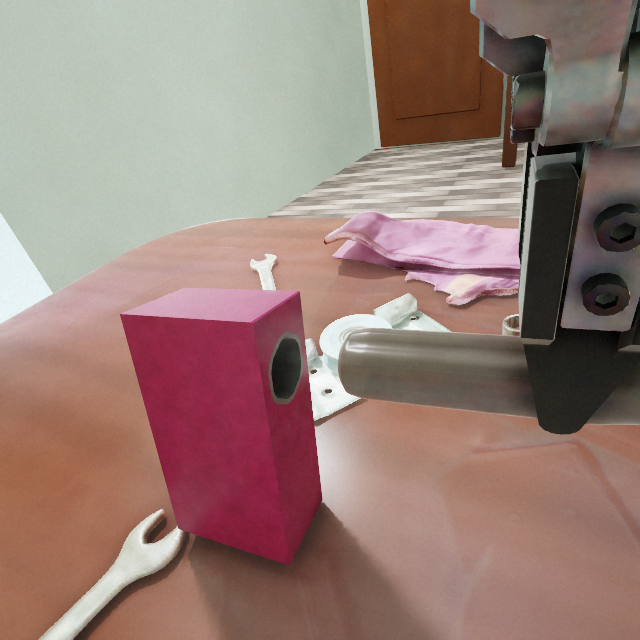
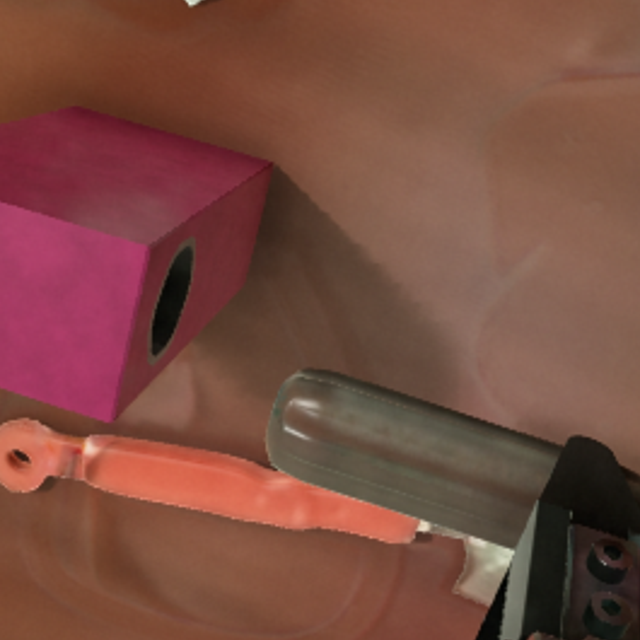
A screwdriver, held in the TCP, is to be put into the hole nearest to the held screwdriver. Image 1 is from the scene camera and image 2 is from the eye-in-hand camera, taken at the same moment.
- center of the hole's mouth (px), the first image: (287, 368)
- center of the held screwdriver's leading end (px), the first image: (344, 361)
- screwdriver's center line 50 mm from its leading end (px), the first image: (540, 378)
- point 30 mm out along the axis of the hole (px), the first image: (371, 377)
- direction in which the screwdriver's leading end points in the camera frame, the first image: [-0.92, -0.04, 0.40]
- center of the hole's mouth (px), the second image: (172, 300)
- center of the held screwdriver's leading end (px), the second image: (274, 411)
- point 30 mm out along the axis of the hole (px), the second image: (324, 347)
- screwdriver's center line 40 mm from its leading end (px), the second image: (490, 482)
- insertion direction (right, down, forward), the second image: [-0.95, -0.29, 0.12]
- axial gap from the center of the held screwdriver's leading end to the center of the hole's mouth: 25 mm
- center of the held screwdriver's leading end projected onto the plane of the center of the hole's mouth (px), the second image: (143, 370)
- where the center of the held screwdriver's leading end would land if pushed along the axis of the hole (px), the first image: (267, 354)
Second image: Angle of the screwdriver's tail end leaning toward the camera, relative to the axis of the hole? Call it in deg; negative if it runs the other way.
+1
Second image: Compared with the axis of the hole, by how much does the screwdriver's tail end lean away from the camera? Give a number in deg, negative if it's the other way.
-1
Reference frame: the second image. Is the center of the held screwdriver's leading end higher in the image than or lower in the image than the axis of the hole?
lower
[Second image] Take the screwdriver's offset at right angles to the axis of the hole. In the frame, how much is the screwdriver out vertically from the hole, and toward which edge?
14 mm, toward the bottom edge
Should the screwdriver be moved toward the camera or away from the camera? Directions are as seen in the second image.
away from the camera
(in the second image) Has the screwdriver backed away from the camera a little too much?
No
